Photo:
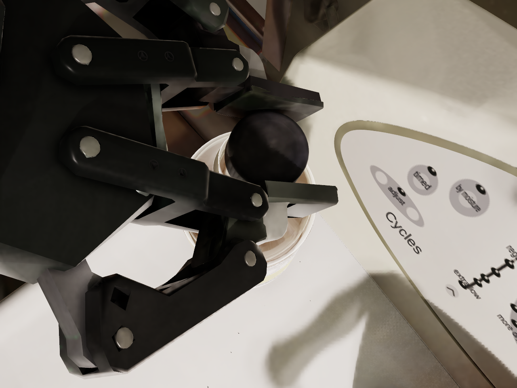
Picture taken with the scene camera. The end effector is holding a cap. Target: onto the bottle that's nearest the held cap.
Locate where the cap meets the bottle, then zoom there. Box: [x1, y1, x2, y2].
[180, 80, 350, 250]
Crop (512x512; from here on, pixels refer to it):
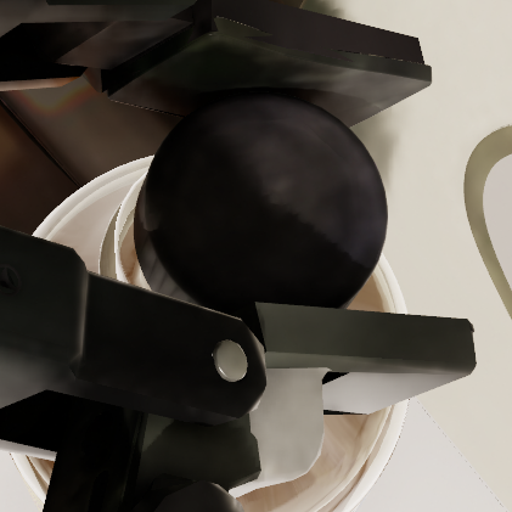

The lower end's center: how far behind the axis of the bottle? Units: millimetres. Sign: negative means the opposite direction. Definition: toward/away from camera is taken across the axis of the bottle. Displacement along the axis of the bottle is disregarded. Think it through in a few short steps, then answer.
Lower end at [252, 233], bottle at [209, 235]
Gap along the axis ≈ 5.8 mm
Pushed straight on, it lands at [250, 247]
Its miss has a component of 7.4 px toward the viewer
Scale that way ≈ 7.39 px/mm
Offset = 7.4 / 7.39 = 1.0 mm
=> -1.0

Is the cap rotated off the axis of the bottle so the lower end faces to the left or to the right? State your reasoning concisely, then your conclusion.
Lower end at [252, 233]
10 mm back along its center line: [267, 208]
If it were straight, that would be at [256, 207]
The difference has a component of 10.8 px to the right
At about 8.32 px/mm, that's 10.8 / 8.32 = 1.3 mm
Its upper end leans asin(1.3 / 10) = 7° that way, so its lower end points to the left
=> Left

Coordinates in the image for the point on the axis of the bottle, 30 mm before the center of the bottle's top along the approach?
[214, 152]

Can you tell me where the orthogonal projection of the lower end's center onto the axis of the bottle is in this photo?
[209, 221]

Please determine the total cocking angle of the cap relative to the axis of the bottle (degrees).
7
